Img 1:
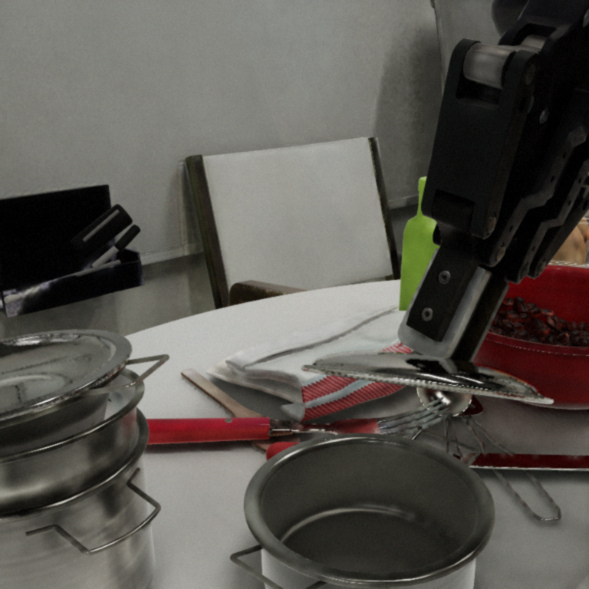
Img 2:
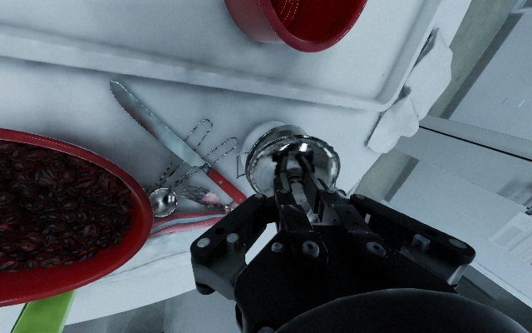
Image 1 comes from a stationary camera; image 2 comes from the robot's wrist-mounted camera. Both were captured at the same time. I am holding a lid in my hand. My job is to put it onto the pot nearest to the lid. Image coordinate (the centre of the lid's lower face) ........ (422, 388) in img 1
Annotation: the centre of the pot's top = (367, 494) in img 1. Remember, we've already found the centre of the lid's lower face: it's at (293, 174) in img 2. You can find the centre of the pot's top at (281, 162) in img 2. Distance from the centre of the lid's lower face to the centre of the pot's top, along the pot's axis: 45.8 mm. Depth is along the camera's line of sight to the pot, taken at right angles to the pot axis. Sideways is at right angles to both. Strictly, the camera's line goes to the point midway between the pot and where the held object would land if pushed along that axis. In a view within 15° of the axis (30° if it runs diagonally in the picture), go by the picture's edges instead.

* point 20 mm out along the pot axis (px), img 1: (368, 451)
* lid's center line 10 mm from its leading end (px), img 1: (425, 362)
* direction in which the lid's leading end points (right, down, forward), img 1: [-0.14, 0.98, -0.11]
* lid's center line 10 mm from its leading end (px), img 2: (294, 180)
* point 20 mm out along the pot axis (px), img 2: (289, 170)
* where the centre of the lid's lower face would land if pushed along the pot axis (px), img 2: (271, 154)
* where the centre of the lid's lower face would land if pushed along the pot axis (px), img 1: (418, 489)

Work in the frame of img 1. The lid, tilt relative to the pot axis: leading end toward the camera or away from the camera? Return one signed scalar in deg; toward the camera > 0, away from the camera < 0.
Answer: 26

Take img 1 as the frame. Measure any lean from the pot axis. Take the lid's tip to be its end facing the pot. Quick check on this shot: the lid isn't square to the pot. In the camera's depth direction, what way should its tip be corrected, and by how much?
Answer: Away from the camera, 26°

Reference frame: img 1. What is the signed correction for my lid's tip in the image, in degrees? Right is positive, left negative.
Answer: 5°

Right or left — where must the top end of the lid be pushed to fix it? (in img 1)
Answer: It must be pushed to the left.

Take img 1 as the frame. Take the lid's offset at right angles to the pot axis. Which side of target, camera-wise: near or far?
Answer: Far.

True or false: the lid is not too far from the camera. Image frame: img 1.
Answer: False

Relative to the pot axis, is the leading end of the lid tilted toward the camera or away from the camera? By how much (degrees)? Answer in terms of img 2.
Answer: away, 13°

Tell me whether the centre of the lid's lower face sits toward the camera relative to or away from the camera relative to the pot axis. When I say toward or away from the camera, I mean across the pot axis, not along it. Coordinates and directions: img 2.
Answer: toward

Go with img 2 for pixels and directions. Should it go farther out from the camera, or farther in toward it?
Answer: Farther out from the camera, 21 mm.

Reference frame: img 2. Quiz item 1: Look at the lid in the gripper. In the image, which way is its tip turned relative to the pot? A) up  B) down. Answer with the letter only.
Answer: A

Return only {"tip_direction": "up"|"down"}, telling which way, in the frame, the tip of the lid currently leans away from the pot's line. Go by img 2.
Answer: {"tip_direction": "up"}
